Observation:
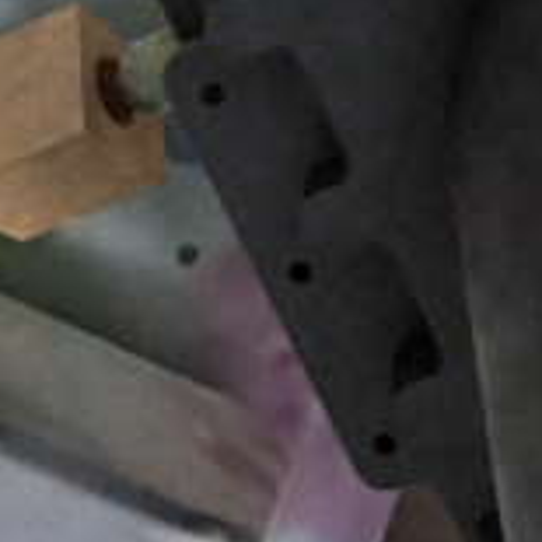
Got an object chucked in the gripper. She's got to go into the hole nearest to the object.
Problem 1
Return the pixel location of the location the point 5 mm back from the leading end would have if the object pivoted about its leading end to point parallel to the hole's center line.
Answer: (143, 78)
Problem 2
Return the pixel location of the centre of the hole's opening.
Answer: (115, 90)
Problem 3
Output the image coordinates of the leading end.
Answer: (123, 87)
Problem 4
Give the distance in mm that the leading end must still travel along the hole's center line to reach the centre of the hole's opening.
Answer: 1.3 mm
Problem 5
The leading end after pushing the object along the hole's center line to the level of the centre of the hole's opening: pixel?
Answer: (118, 89)
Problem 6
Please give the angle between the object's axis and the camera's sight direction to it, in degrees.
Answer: 66°
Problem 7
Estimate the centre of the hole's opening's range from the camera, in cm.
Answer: 18.4 cm
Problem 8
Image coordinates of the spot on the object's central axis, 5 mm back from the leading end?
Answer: (143, 78)
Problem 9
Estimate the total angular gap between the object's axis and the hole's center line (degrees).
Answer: 1°
